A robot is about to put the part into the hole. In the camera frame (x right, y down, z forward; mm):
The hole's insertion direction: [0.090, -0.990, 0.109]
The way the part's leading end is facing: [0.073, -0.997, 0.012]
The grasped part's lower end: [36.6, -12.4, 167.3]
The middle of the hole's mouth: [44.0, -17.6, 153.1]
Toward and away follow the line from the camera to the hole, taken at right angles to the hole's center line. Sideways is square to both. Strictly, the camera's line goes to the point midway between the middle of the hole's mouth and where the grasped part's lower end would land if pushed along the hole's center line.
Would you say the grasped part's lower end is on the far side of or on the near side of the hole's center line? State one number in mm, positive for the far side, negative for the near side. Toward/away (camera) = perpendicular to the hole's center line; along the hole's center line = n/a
13
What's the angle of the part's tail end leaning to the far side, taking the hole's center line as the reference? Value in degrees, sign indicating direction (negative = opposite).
6
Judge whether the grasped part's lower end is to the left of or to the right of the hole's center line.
Left
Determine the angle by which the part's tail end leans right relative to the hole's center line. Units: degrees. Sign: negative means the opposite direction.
0
